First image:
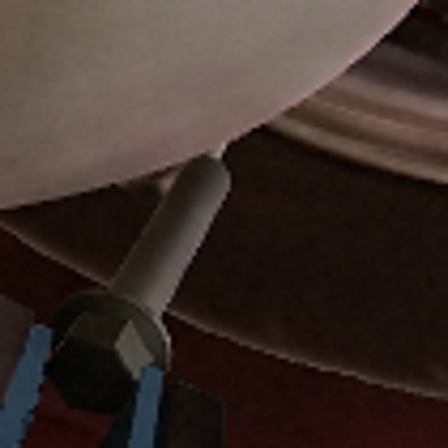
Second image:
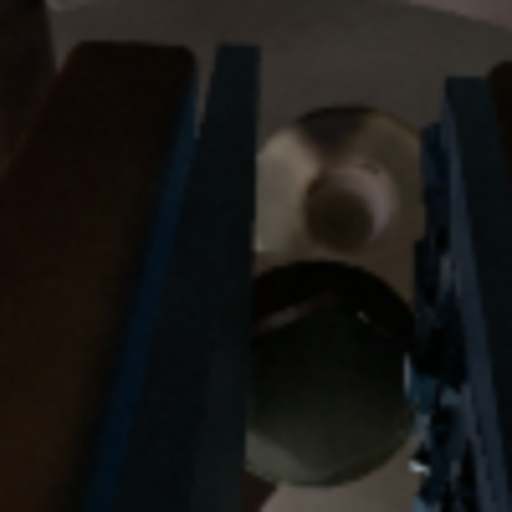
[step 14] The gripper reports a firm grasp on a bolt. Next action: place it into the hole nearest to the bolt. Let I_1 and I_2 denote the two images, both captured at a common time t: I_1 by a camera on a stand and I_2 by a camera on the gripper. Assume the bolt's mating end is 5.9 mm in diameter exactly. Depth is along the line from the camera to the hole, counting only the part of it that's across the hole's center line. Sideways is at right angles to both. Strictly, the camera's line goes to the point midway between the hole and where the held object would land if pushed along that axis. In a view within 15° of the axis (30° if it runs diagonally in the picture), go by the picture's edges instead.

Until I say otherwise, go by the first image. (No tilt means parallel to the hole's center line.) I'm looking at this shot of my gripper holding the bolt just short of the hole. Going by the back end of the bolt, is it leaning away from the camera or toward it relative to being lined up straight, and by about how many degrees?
Toward the camera, 10°
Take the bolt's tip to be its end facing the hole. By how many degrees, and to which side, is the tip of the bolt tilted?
5° to the right
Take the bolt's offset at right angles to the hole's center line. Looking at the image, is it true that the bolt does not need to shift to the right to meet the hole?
Yes
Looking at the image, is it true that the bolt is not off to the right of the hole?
No
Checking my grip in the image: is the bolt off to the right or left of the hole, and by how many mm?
Right, 6.8 mm
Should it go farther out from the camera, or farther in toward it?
Farther out from the camera, 6.2 mm.
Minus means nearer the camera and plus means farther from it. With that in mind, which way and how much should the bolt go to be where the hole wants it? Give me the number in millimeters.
+6.2 mm
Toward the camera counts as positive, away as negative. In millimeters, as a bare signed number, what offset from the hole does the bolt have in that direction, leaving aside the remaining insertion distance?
6.2
